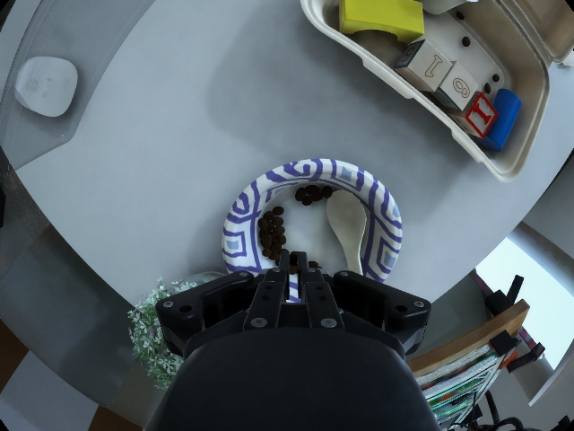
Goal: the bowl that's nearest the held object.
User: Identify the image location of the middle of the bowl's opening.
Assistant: [315, 254]
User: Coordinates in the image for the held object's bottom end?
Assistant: [293, 258]
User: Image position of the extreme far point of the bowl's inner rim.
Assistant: [320, 311]
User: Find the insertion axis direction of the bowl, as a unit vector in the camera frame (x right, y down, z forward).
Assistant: [-0.01, -0.39, 0.92]
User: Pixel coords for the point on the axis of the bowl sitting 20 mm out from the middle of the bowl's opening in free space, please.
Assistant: [318, 269]
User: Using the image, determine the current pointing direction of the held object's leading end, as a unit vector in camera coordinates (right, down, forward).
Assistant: [-0.05, -0.14, 0.99]
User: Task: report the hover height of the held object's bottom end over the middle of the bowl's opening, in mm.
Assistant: 7.2
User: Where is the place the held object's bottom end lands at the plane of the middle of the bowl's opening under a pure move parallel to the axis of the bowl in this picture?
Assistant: [293, 253]
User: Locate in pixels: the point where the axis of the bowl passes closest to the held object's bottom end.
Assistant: [316, 259]
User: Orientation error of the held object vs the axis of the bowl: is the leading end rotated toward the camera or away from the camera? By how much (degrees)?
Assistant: Can't tell exactly from this view: probably between 1° toward and 32° away. I'd look again from closer, or from another side.
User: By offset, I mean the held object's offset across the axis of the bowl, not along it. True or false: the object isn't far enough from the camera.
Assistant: True
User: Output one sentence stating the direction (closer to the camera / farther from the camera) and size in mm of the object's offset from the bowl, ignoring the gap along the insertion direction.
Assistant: The object is 3.5 mm closer to the camera.
